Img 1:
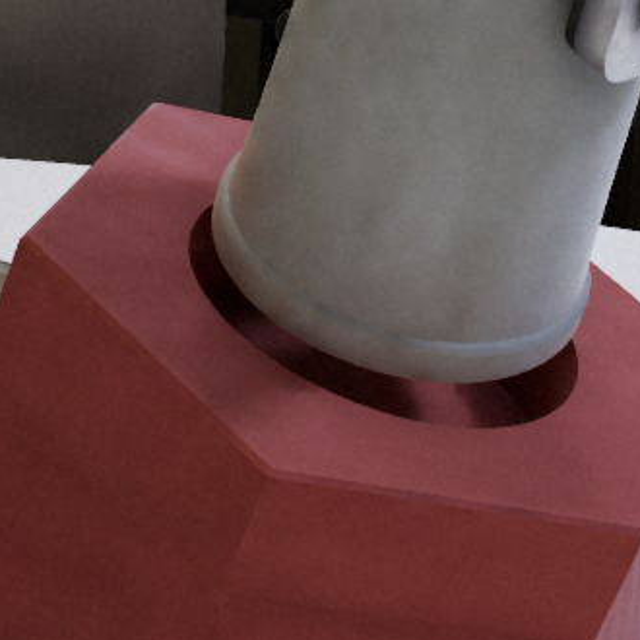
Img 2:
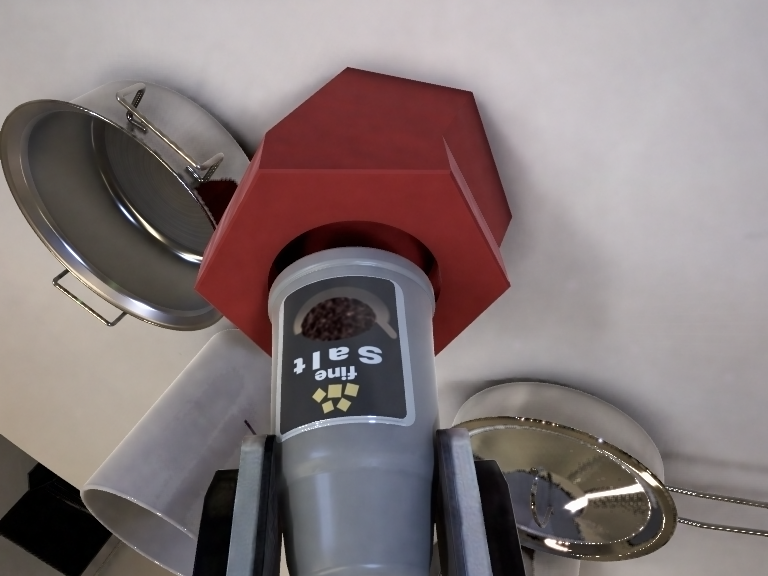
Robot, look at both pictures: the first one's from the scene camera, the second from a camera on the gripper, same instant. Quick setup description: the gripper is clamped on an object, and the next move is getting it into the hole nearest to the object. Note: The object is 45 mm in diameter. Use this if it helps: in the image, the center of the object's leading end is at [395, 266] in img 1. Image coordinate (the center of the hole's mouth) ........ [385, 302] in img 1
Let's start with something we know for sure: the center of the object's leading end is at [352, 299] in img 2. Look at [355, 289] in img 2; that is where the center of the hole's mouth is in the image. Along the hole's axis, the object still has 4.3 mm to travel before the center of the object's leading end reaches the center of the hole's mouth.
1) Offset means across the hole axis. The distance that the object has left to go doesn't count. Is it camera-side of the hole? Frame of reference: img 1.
No.
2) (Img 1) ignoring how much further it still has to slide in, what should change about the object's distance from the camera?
make it closer
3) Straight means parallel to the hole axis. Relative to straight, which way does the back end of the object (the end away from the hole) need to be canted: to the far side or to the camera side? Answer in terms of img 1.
Far side
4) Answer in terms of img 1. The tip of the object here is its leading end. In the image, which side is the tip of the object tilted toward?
Right
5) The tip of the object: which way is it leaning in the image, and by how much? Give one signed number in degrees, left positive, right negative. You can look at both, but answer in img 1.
-4°
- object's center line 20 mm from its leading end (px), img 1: [440, 128]
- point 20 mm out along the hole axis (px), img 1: [444, 160]
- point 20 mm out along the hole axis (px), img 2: [356, 344]
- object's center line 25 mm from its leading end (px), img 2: [354, 379]
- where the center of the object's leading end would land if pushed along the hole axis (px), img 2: [351, 288]
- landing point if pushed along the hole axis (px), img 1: [383, 296]
